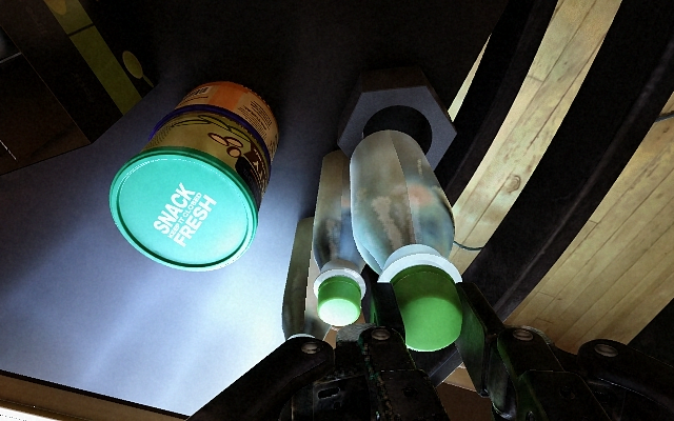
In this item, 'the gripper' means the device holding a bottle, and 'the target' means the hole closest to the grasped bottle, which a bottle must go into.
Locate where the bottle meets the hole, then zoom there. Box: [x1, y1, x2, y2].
[120, 41, 500, 421]
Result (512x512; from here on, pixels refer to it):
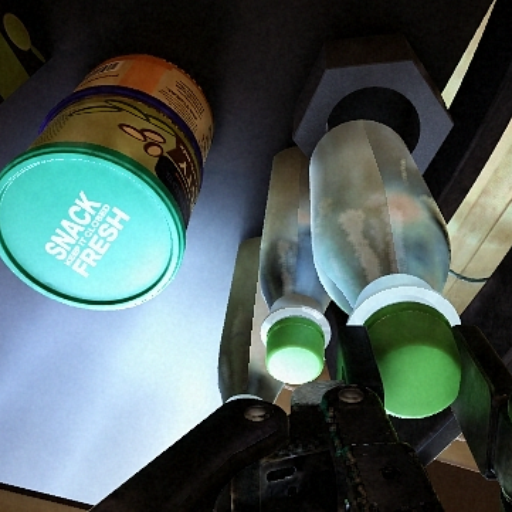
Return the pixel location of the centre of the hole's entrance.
[372, 132]
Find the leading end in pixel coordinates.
[360, 169]
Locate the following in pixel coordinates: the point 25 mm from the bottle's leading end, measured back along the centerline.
[364, 187]
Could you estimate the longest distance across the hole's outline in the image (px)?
96
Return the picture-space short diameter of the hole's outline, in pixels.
86
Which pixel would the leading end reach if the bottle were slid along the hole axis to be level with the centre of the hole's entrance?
[355, 135]
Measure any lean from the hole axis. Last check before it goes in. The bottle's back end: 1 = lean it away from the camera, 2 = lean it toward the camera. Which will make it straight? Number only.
1
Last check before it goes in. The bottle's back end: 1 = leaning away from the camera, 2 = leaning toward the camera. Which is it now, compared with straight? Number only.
2
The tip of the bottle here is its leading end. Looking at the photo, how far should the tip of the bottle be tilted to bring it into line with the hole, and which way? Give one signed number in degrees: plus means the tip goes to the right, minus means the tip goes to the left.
3°
